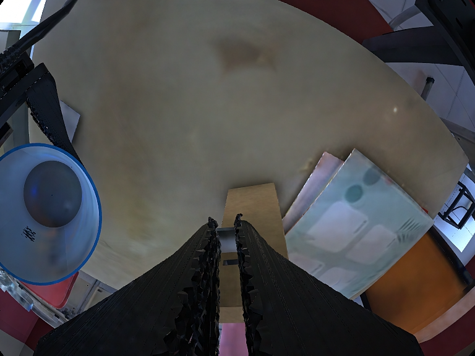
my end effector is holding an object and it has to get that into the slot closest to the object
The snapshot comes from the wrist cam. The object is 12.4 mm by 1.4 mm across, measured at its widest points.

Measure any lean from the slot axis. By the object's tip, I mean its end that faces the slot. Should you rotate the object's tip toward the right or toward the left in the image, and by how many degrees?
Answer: Toward the right, 3°
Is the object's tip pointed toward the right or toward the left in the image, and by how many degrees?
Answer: Toward the left, 3°
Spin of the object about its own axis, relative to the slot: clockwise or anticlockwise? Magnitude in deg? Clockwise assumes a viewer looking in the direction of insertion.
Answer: Anticlockwise, 5 degrees
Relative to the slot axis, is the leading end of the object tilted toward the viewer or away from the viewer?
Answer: Away
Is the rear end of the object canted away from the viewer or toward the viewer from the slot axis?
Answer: Toward
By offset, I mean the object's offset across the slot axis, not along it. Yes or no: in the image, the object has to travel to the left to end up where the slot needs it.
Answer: No
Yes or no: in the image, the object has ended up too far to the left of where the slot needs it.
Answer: Yes
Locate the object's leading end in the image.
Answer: (231,251)
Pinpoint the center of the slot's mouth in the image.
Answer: (237,261)
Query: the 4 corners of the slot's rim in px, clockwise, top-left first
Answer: (225,260), (250,258), (250,262), (225,264)
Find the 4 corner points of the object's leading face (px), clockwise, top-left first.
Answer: (220,250), (242,249), (242,251), (220,253)
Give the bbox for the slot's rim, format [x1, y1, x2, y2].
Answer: [225, 258, 250, 264]
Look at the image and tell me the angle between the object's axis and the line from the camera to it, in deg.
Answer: 18 degrees
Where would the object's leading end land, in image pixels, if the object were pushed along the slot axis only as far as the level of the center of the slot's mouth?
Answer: (235,262)
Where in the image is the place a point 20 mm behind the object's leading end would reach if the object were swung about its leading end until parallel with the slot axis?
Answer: (222,224)
